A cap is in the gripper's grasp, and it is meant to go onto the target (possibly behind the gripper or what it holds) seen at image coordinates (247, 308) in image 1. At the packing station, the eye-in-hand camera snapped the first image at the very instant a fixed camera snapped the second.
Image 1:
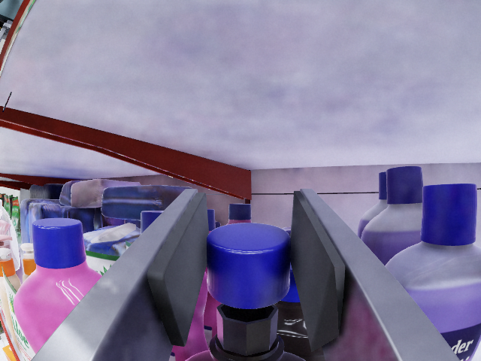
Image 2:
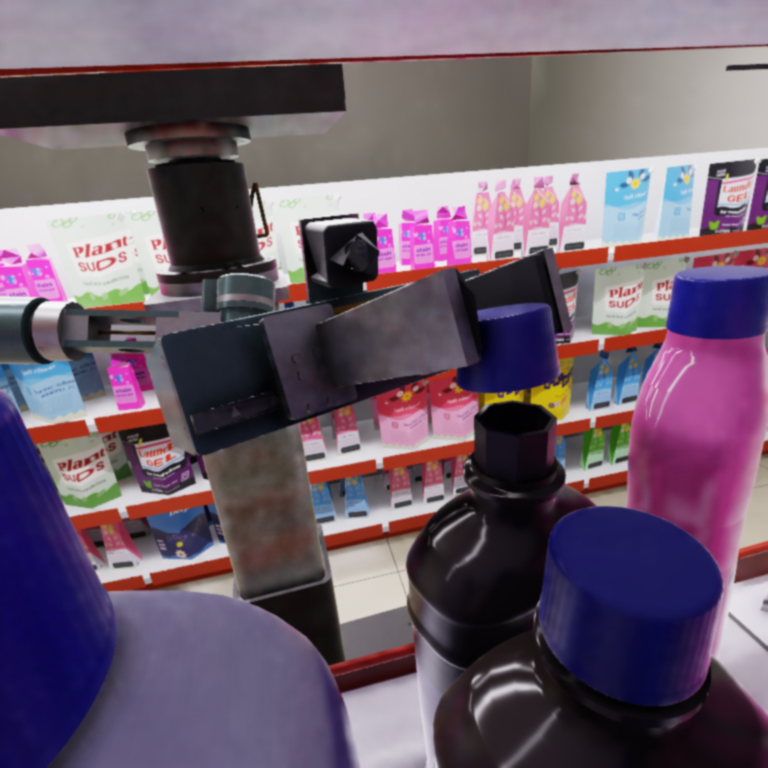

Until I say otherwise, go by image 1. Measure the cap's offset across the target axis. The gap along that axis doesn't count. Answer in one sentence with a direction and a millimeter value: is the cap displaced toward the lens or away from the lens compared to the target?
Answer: It is displaced 3.0 mm toward the lens.
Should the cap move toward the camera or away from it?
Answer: away
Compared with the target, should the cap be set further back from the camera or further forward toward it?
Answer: Further back
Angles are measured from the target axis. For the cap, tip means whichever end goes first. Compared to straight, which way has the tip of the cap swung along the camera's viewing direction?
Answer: Away from the camera
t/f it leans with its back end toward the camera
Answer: true
